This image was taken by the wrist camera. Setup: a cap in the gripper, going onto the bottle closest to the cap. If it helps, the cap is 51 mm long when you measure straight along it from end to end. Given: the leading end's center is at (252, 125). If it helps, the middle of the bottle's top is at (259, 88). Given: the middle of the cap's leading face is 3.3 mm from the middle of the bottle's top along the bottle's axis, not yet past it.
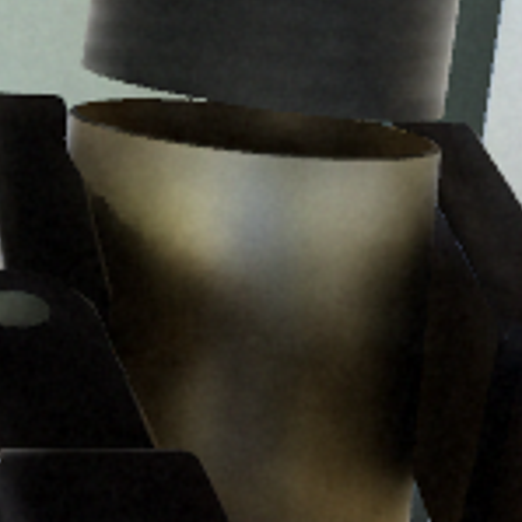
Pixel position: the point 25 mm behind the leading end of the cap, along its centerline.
(224, 424)

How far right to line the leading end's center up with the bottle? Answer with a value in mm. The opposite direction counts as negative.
0

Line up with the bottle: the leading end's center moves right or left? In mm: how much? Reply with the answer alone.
0 mm

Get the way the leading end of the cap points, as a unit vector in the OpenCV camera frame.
[0.08, -0.99, -0.06]

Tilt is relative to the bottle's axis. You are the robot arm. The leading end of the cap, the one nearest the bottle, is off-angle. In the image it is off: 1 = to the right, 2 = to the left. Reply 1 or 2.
2

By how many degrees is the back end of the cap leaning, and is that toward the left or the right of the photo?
2.3°, toward the right.

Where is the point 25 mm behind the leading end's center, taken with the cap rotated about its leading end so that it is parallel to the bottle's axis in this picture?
(211, 422)

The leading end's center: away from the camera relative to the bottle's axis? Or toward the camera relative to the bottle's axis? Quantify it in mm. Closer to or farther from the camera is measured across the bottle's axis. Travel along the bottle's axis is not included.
Can't tell exactly from this view: somewhere between 2 mm toward and 10 mm away. I'd look again from closer, or from another side.

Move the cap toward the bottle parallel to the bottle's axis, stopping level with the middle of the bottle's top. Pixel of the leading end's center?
(257, 84)

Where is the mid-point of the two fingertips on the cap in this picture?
(210, 208)

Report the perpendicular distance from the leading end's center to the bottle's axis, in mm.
2 mm
